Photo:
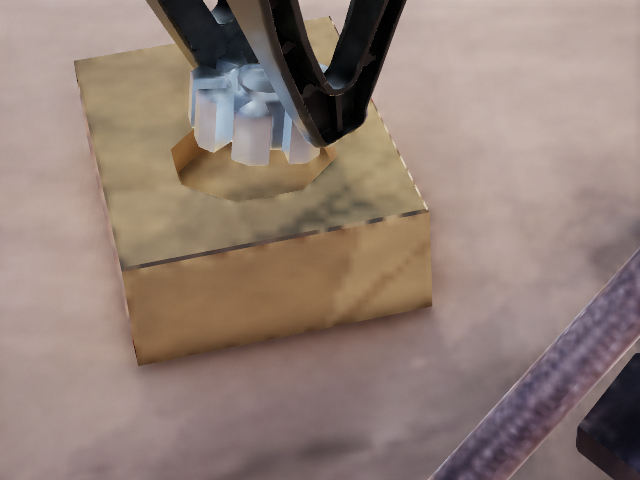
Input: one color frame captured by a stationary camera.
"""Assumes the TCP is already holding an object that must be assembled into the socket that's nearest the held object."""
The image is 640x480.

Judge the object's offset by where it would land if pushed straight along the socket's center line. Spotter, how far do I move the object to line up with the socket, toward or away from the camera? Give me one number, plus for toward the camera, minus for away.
-8 mm
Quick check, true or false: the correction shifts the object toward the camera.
False
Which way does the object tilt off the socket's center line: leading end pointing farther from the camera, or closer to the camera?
Closer
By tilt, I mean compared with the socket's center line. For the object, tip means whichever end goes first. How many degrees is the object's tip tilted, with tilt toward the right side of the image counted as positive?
-9°
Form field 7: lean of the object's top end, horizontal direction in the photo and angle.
Right, 9°
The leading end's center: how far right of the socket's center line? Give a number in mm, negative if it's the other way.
3
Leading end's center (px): x=263, y=130
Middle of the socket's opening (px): x=253, y=152
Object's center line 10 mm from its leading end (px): x=266, y=89
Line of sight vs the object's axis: 62°
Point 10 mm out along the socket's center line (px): x=249, y=114
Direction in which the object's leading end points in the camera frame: [-0.08, 0.85, 0.53]
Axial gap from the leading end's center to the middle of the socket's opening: 10 mm
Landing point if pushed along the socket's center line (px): x=267, y=170
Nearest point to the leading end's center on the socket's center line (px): x=249, y=112
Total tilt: 10°
